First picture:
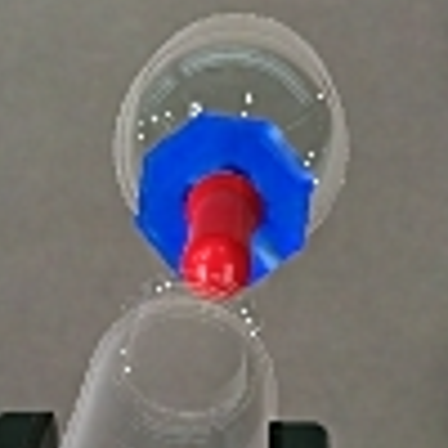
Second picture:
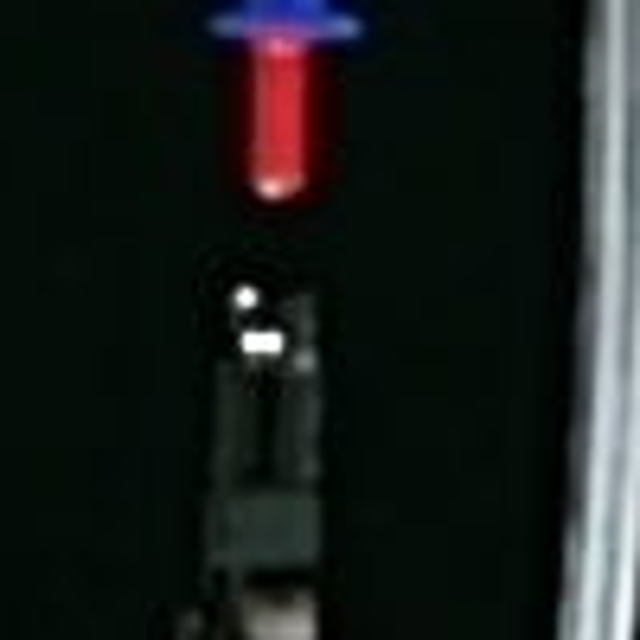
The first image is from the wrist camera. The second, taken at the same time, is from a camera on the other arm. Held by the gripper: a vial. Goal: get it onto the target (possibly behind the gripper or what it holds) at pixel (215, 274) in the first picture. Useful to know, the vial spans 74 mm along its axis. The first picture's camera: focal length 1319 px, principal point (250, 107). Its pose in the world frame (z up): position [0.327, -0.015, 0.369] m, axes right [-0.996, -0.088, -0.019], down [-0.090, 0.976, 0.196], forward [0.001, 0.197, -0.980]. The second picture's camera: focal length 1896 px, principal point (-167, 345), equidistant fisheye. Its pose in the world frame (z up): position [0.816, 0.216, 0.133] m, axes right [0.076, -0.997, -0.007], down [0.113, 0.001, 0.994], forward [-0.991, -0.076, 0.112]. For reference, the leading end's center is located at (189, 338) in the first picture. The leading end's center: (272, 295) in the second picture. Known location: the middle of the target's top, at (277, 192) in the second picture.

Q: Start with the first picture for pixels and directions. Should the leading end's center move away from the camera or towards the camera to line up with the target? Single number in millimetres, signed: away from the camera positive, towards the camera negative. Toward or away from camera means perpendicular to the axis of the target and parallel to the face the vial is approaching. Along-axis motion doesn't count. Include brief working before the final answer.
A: The first picture: leading end at (189, 338), target at (215, 274)
The second picture: leading end at (272, 295), target at (277, 192)
Let g be the gap along the axis, d the offset away from the first picture's camera, and s the offset to the right in the first picture
s ≈ -2.6 mm
In the first picture it looks 10.4 mm out along the axis: 0.32 g + 0.95 d + 0.02 s = 10.4
In the second picture it looks 27.3 mm out along the axis: 1.0 g + 0.01 d - 0.03 s = 27.3
Solving: g = 27.2 mm, d = 1.8 mm
So: -1.8
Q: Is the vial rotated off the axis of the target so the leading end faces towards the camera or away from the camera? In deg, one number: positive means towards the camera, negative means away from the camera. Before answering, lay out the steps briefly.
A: Leading end at (189, 338)
30 mm back along its center line: (175, 421)
If it were straight, that would be at (175, 420)
The difference has a component of 1.0 px away from the camera
At about 6.96 px/mm, that's 1.0 / 6.96 = 0.1 mm
Its back end leans asin(0.1 / 30) = 0° that way
So: 0
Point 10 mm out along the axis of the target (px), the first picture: (213, 293)
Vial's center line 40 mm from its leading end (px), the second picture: (266, 444)
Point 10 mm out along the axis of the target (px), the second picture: (276, 230)
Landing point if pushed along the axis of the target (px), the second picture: (274, 192)
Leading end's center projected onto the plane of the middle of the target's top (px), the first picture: (199, 282)
